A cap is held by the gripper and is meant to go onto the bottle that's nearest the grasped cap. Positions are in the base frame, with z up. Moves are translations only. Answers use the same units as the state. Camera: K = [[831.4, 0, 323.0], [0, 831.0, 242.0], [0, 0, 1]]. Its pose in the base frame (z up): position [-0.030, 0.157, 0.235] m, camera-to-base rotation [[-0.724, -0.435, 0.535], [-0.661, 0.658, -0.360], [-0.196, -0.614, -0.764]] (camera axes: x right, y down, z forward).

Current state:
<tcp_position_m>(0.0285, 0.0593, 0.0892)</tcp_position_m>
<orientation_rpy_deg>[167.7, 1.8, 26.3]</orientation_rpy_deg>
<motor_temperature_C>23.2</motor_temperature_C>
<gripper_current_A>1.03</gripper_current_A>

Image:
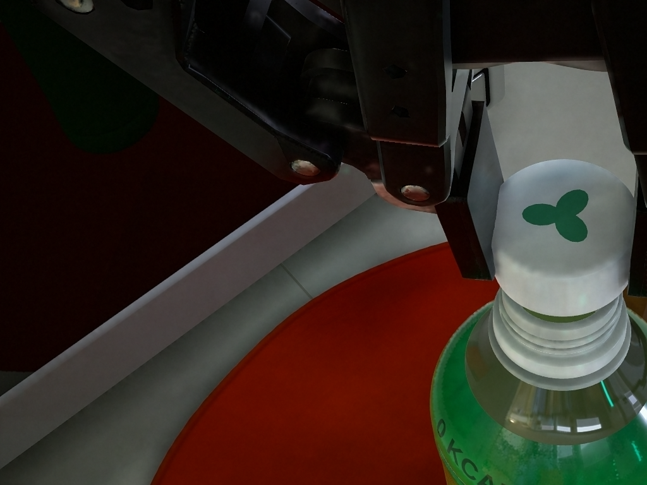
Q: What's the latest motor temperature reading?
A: 23.2 C
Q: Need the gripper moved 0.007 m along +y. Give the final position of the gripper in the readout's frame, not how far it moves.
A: (0.0285, 0.0663, 0.0892)
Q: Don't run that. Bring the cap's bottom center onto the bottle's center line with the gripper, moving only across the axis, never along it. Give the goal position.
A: (0.0269, 0.0625, 0.0892)
